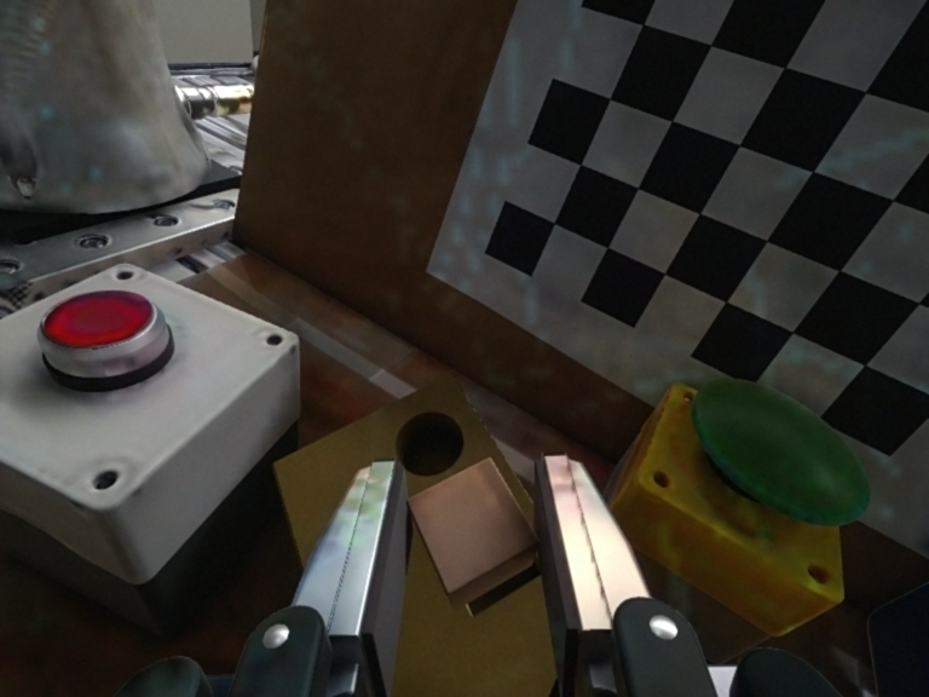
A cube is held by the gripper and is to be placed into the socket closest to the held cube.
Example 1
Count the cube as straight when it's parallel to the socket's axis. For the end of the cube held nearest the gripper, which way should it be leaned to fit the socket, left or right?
left
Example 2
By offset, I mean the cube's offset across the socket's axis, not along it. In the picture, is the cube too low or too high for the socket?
It's too low in the picture.
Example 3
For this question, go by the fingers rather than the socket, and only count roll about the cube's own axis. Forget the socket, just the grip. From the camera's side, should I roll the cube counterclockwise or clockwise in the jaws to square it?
clockwise
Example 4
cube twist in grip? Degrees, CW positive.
-26°
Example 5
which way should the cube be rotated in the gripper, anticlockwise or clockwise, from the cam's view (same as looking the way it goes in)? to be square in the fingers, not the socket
clockwise
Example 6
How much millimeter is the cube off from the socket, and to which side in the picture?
2.0 mm to the left
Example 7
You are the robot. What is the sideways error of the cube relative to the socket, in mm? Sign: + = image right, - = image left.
-2.0 mm
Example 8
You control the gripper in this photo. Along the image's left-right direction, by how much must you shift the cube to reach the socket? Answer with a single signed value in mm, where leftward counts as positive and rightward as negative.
-2.0 mm
